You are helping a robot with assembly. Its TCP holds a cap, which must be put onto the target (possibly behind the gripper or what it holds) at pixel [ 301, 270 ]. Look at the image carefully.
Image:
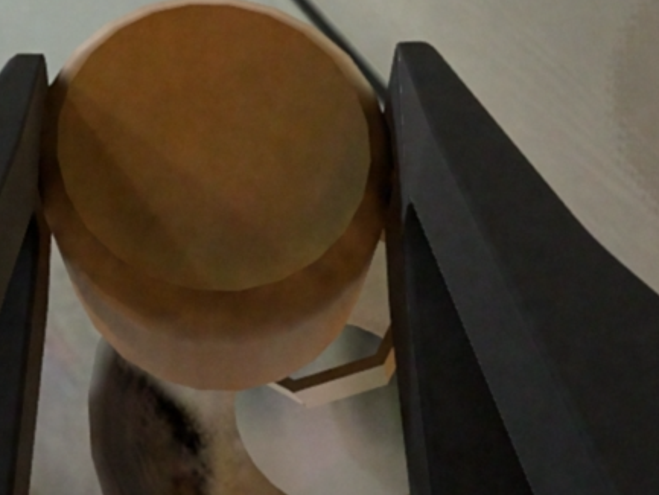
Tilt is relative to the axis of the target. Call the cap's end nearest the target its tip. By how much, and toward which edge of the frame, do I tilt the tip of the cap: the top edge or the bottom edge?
7° toward the top edge
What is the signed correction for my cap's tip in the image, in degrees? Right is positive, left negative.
11°
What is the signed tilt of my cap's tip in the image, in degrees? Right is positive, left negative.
-11°
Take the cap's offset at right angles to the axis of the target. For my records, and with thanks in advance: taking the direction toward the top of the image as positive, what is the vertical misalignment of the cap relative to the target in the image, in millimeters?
+2 mm
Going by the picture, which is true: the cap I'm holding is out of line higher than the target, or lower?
higher
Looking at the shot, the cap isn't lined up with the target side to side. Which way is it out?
Left
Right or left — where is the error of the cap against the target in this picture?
Left
